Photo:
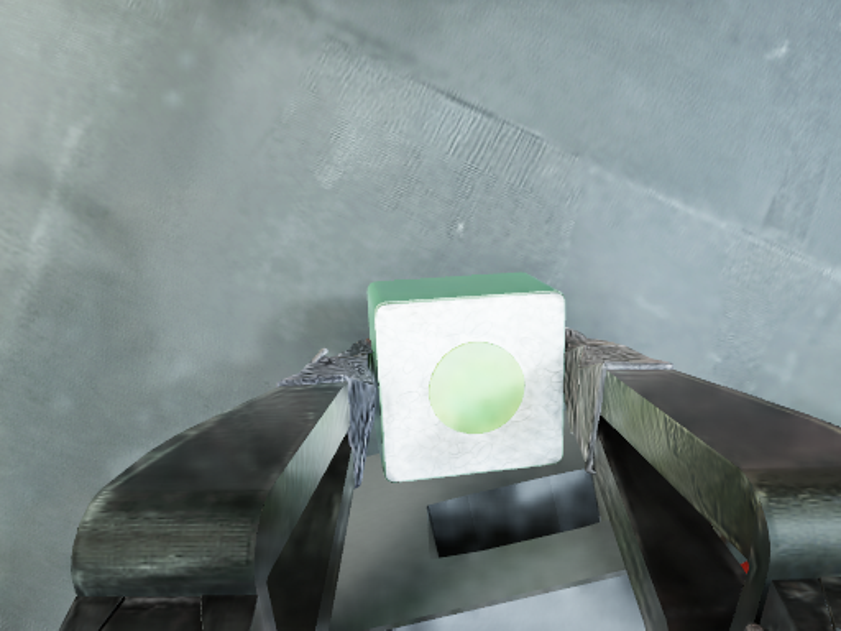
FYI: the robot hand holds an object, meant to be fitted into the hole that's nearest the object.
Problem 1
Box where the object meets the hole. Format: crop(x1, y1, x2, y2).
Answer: crop(240, 181, 690, 631)
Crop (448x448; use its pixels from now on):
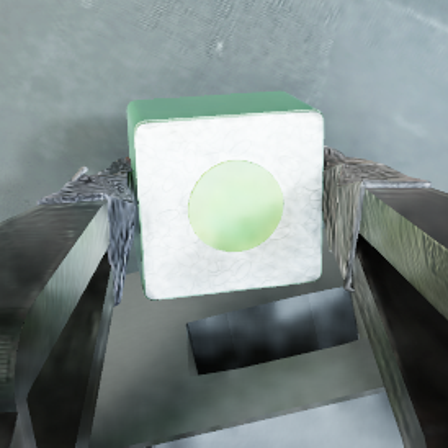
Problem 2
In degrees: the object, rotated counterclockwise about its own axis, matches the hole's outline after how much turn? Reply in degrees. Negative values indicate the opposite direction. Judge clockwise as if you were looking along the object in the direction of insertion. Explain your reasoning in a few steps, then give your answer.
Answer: Across its leading end, its midline runs from [139, 278] to [304, 260]
Matched to the hole, that would run from [138, 274] to [307, 264]
So it's rolled about 6° counterclockwise
=> -6
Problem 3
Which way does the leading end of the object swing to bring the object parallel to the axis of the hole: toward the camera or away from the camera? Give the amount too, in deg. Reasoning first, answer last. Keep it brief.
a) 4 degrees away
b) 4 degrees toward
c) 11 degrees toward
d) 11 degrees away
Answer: If it were straight, the object would be seen about 68° from end-on
It's seen about 64° from end-on
Its tail end leans 68 - 64 = 4° toward the camera, so its leading end points away from the camera
=> b
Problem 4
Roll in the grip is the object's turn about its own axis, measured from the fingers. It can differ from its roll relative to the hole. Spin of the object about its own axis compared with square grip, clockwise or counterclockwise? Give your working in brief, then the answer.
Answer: Across its leading end, its midline runs from [139, 278] to [304, 260]
Square in the fingers, that would run from [139, 272] to [308, 266]
So it's rolled about 10° counterclockwise
=> Counterclockwise
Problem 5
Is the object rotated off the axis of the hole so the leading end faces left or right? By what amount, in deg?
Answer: Left, 10 degrees
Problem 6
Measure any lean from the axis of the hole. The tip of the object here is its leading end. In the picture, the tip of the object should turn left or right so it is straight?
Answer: right
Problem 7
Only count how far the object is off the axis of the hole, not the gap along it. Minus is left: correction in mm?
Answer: 8.6 mm
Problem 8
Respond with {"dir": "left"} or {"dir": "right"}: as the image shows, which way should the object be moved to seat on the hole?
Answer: {"dir": "right"}
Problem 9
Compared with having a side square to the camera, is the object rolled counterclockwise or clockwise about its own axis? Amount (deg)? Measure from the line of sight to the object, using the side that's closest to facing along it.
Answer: Counterclockwise, 12 degrees
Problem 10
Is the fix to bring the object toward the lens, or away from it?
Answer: Toward the lens, 3.1 mm.
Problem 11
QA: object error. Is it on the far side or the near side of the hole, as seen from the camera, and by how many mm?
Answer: Far side, 3.1 mm
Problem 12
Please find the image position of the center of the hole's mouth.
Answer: [276, 327]
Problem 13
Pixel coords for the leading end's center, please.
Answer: [223, 269]
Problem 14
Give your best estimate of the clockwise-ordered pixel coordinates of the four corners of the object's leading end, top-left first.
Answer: [134, 257], [289, 241], [322, 281], [144, 302]
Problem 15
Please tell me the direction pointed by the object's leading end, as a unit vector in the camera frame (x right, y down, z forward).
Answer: [0.04, 0.97, 0.25]
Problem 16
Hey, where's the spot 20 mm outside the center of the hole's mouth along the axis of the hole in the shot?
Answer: [258, 242]
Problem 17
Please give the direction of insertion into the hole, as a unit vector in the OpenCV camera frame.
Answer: [0.22, 0.96, 0.17]
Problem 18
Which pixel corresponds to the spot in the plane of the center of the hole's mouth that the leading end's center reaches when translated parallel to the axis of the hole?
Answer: [237, 329]
